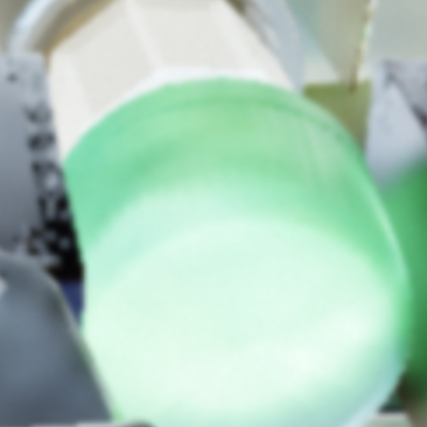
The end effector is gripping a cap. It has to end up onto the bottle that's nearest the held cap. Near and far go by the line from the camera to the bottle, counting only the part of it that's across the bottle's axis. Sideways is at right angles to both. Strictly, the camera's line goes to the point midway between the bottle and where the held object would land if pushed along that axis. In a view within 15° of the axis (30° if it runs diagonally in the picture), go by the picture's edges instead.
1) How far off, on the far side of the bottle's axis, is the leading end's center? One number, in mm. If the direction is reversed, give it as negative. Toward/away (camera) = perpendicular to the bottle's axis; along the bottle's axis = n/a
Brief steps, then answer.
Leading end at x=208, y=218, bottle at x=193, y=177
Gap along the axis ≈ 2.5 mm
Pushed straight on, it lands at x=200, y=201
Its miss has a component of 25.6 px away from the camera
Scale that way ≈ 10.57 px/mm
Offset = 25.6 / 10.57 = 2.4 mm
Answer: 2.4
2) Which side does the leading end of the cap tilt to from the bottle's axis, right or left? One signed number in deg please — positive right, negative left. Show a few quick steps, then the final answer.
Leading end at x=208, y=218
10 mm back along its center line: x=226, y=291
If it were straight, that would be at x=240, y=288
The difference has a component of 13.9 px left
At about 13.58 px/mm, that's 13.9 / 13.58 = 1.0 mm
Its tail end leans asin(1.0 / 10) = 6° that way, so its leading end points right
Answer: 6
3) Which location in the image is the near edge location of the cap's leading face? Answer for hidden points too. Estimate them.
x=148, y=88
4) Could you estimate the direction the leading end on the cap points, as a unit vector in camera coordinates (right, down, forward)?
[0.02, -0.49, 0.87]
